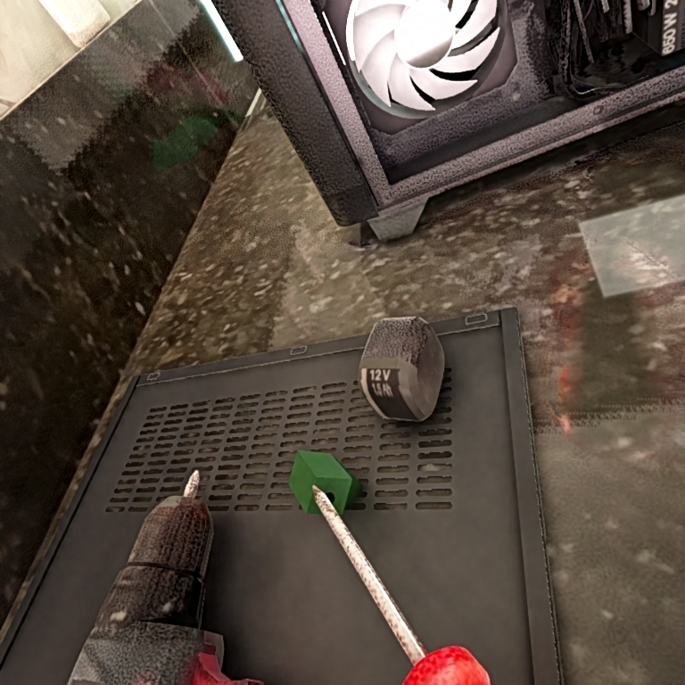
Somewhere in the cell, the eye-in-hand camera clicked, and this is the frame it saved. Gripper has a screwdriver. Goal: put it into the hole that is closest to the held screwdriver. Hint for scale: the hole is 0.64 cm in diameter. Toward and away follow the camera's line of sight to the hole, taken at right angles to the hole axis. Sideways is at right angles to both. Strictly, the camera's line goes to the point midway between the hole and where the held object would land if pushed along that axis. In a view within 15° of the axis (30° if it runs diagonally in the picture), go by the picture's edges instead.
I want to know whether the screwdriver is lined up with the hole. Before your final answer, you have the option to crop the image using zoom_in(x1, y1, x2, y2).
zoom_in(240, 430, 350, 540)
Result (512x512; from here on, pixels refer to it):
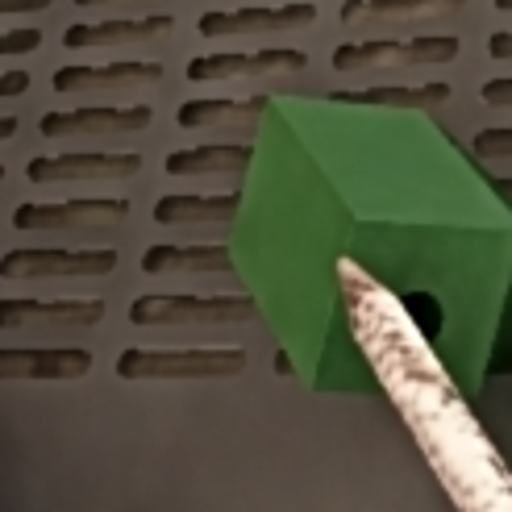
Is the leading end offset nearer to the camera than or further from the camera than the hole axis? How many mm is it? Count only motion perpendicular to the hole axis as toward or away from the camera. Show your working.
Leading end at (342, 263), hole at (412, 322)
Gap along the axis ≈ 4.2 mm
Pushed straight in, it lands at (328, 242)
Its miss has a component of 115.1 px nearer to the camera
Scale that way ≈ 8.75 px/mm
Offset = 115.1 / 8.75 = 13.2 mm
Answer: Nearer, 13.2 mm
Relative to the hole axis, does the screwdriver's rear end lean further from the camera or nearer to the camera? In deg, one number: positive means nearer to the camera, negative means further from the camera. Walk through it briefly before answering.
If it were straight, the screwdriver would be seen about 35° from end-on
It's seen about 39° from end-on
Its rear end leans 39 - 35 = 4° further from the camera, so its leading end points nearer to the camera
Answer: -4
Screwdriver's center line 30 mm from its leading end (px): (468, 469)
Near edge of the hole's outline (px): (396, 299)
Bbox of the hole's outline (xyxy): [380, 291, 443, 353]
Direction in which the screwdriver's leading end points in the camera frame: [-0.39, -0.27, 0.88]
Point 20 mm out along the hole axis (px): (493, 438)
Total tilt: 4°
